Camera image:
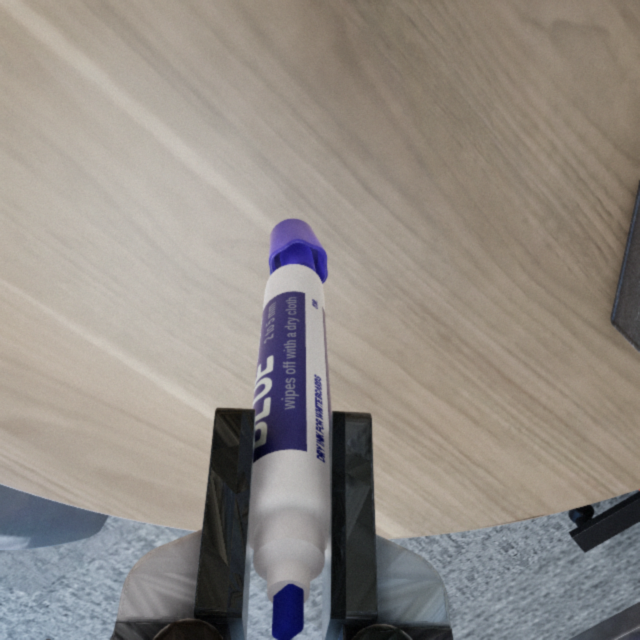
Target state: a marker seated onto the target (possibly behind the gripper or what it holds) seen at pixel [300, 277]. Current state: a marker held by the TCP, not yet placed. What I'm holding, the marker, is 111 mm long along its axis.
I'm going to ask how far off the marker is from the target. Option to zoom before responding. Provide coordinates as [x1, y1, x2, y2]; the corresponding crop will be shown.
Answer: [240, 230, 380, 370]
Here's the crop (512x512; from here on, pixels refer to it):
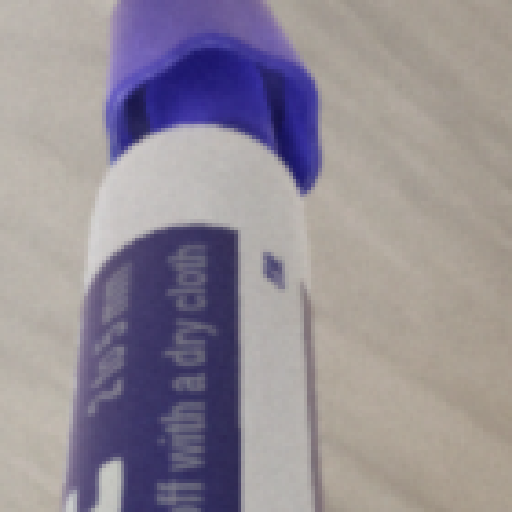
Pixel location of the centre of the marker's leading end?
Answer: [199, 217]
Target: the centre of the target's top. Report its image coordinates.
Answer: [222, 172]
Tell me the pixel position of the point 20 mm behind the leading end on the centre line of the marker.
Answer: [196, 343]
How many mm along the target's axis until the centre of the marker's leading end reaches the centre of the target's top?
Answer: 7 mm
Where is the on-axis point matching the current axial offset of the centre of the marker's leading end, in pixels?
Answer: [231, 213]
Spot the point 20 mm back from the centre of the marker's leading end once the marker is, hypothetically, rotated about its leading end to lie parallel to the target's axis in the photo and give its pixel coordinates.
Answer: [224, 344]
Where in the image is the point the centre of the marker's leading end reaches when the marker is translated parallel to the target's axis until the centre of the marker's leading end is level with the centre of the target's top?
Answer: [191, 176]
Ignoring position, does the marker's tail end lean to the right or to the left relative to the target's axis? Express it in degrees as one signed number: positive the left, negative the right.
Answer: +6
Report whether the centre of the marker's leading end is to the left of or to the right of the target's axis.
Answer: left
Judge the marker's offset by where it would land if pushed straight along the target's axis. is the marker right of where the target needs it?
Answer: no
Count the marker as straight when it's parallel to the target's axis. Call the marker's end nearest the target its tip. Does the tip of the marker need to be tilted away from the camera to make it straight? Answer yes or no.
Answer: no
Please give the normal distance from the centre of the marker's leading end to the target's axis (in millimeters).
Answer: 3
